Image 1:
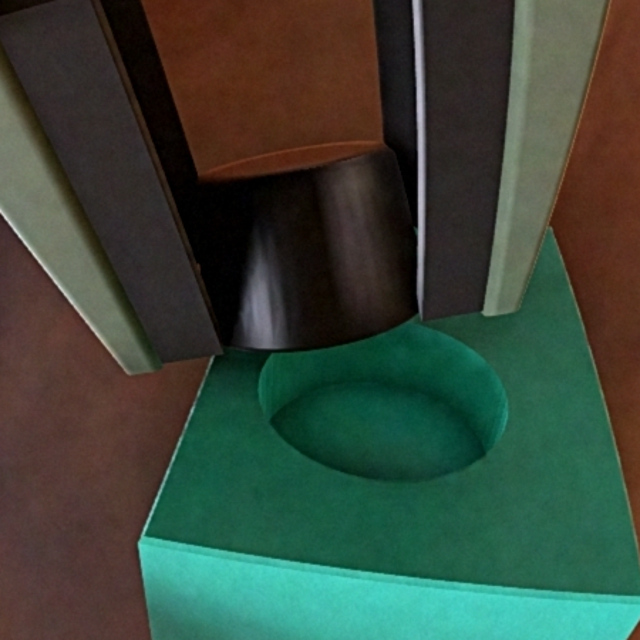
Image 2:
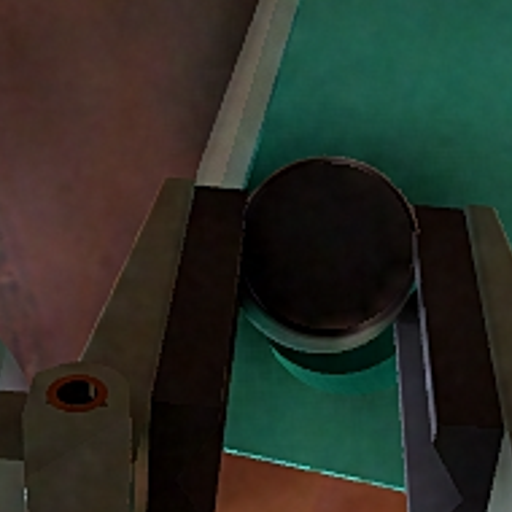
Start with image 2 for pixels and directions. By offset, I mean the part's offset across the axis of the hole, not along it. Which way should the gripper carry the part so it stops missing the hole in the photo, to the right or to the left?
It should carry it to the right.
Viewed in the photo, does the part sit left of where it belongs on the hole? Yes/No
Yes
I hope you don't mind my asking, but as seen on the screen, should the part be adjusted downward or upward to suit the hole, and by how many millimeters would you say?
Downward, 8.4 mm
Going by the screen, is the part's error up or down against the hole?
The error is up on the screen.
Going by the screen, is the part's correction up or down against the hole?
The correction is down on the screen.
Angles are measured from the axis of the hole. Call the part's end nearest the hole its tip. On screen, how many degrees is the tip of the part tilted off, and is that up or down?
17°, down
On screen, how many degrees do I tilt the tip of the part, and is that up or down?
17°, up
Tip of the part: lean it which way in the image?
Left
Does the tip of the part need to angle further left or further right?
Further left
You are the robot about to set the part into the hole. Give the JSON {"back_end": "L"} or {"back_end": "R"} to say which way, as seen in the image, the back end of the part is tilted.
{"back_end": "L"}
